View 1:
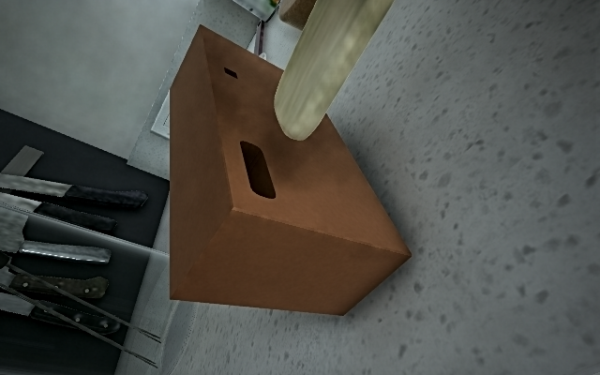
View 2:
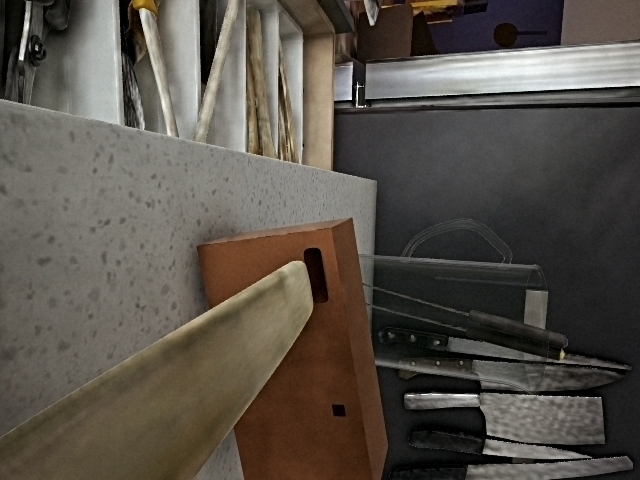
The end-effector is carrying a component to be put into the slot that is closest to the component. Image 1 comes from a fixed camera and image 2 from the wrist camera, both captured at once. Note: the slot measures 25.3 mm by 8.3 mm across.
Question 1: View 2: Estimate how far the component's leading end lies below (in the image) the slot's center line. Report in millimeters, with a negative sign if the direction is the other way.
-0.7
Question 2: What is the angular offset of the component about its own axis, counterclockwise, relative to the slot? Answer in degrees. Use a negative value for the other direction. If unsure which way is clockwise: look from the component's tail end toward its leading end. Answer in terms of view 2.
2
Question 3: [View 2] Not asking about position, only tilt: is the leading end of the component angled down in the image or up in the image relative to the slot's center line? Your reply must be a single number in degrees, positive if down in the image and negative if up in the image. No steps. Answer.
3
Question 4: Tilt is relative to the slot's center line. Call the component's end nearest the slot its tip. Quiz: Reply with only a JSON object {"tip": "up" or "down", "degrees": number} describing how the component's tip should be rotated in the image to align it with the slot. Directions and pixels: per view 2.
{"tip": "up", "degrees": 3}
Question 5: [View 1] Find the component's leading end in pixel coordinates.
[284, 126]
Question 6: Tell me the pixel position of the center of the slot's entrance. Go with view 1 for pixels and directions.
[257, 167]
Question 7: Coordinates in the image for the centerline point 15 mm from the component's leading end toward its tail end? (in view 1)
[311, 78]
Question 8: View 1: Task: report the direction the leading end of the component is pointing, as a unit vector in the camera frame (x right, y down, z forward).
[-0.46, 0.70, 0.55]
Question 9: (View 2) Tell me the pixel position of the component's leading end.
[304, 284]
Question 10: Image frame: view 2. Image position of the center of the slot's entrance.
[315, 275]
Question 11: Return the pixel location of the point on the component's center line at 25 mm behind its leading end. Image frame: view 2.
[288, 300]
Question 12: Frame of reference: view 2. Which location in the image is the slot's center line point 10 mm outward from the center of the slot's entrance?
[308, 281]
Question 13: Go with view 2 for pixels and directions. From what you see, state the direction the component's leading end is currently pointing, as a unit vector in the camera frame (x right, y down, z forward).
[0.19, -0.11, 0.98]
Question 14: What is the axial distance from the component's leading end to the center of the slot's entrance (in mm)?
16.0
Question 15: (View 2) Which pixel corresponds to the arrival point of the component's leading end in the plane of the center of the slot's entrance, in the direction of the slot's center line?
[317, 274]
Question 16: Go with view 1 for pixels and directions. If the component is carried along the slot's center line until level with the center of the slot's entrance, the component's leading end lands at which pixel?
[255, 168]
